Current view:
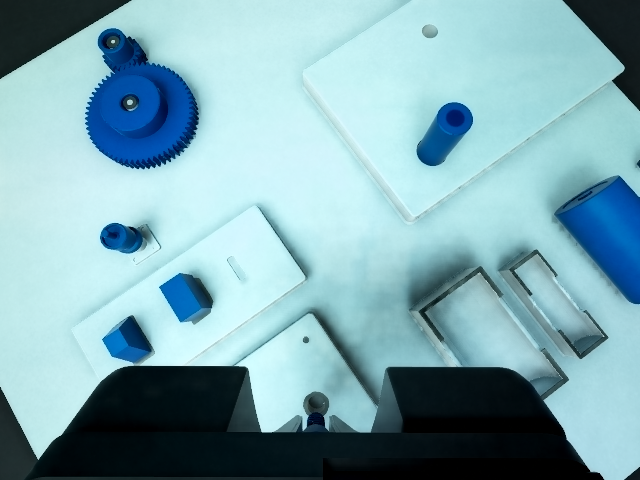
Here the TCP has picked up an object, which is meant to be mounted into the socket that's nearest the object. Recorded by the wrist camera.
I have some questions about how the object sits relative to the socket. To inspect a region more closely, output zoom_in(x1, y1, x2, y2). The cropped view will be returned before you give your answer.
zoom_in(260, 370, 360, 470)
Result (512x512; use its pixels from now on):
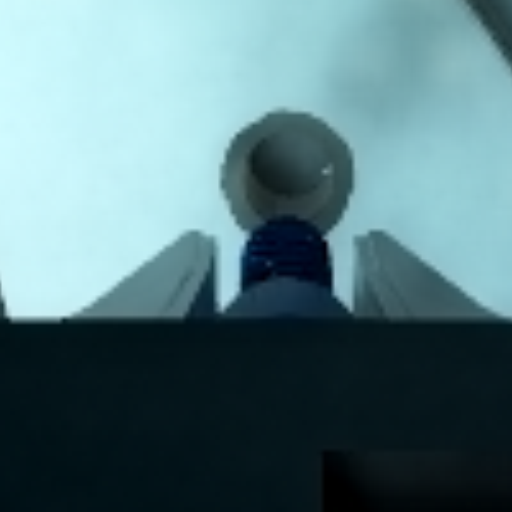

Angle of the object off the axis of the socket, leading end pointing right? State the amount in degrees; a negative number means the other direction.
-1.2

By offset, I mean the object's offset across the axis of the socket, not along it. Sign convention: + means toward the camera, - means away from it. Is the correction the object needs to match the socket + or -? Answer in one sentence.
The correction is +.

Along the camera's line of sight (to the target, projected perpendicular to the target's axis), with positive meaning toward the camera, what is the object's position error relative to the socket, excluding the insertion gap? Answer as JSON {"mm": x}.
{"mm": -4}
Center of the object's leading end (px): [285, 262]
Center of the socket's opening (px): [287, 178]
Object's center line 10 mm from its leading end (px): [284, 306]
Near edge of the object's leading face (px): [290, 213]
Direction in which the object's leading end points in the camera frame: [0.00, 0.12, 0.99]
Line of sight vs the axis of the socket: 15.1°
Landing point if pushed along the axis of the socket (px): [289, 220]
